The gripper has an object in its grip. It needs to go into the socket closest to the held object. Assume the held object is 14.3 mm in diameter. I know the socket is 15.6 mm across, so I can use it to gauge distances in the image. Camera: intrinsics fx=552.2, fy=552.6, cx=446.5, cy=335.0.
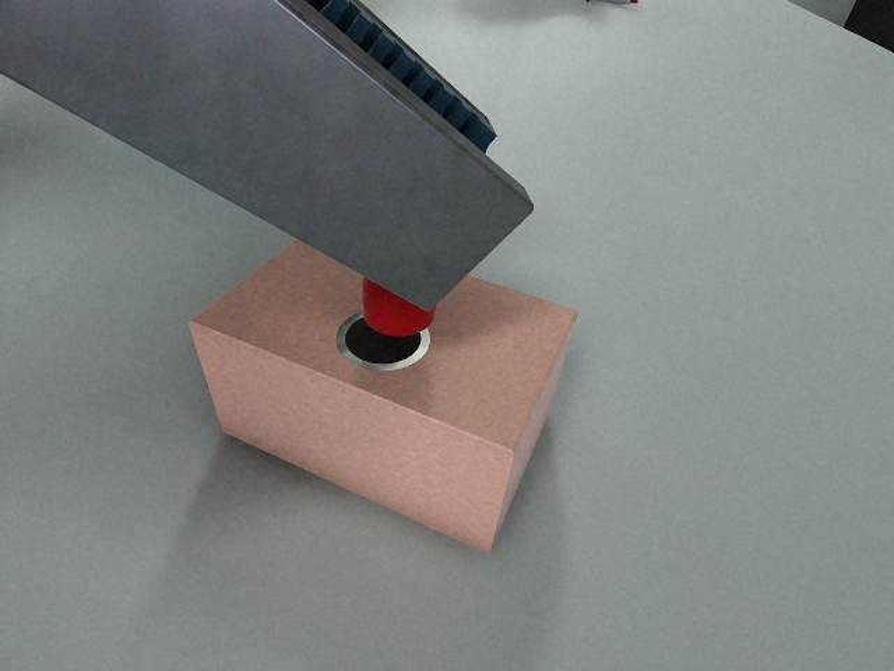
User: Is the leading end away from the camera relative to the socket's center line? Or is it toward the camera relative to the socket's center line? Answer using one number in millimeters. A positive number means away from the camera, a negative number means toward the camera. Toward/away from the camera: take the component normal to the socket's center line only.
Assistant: -2
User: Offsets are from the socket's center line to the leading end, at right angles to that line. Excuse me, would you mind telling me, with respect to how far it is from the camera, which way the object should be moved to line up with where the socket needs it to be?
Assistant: Farther from the camera
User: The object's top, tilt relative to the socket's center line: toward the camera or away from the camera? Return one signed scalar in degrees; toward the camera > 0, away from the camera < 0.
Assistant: +1
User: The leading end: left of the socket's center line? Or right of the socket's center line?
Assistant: Right
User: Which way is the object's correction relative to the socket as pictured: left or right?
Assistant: Left
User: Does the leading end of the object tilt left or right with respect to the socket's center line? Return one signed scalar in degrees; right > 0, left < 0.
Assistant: +1
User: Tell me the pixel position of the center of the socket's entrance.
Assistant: [383, 337]
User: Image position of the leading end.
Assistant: [399, 312]
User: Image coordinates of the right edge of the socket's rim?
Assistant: [421, 337]
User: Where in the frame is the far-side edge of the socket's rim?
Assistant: [383, 313]
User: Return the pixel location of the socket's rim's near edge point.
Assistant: [383, 364]
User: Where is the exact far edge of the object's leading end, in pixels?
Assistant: [399, 289]
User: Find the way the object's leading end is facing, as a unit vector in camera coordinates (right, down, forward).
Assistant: [-0.05, 0.73, 0.68]
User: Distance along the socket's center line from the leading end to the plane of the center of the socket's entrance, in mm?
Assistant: 8 mm
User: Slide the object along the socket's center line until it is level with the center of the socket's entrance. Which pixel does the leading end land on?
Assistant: [399, 342]
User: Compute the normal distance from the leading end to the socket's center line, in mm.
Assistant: 4
